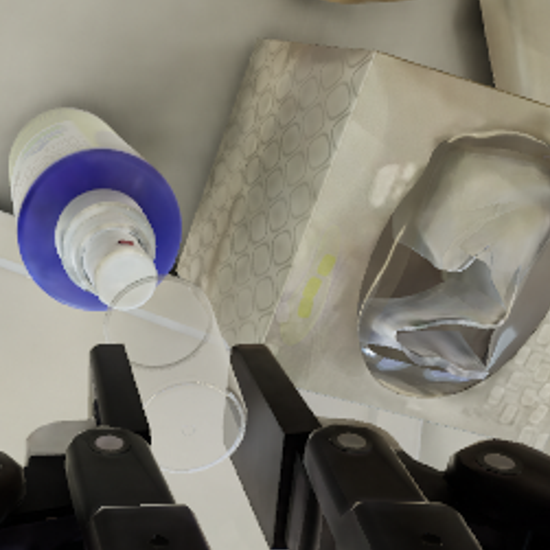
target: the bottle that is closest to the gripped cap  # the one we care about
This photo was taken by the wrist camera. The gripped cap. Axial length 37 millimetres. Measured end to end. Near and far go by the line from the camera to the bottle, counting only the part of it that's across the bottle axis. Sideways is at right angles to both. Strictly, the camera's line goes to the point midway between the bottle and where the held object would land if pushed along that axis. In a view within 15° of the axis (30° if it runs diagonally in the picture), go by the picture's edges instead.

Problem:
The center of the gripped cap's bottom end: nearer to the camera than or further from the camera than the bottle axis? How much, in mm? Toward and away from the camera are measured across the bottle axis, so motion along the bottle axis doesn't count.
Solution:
0.1 mm nearer

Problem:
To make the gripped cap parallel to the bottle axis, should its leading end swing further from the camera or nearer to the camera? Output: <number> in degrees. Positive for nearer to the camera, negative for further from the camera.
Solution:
-10
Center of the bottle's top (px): (125, 280)
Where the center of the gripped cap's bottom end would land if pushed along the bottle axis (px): (131, 276)
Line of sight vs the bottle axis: 18°
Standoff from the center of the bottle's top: 37.2 mm
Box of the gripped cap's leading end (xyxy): [103, 274, 212, 369]
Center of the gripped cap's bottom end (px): (158, 323)
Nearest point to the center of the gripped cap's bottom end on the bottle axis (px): (151, 327)
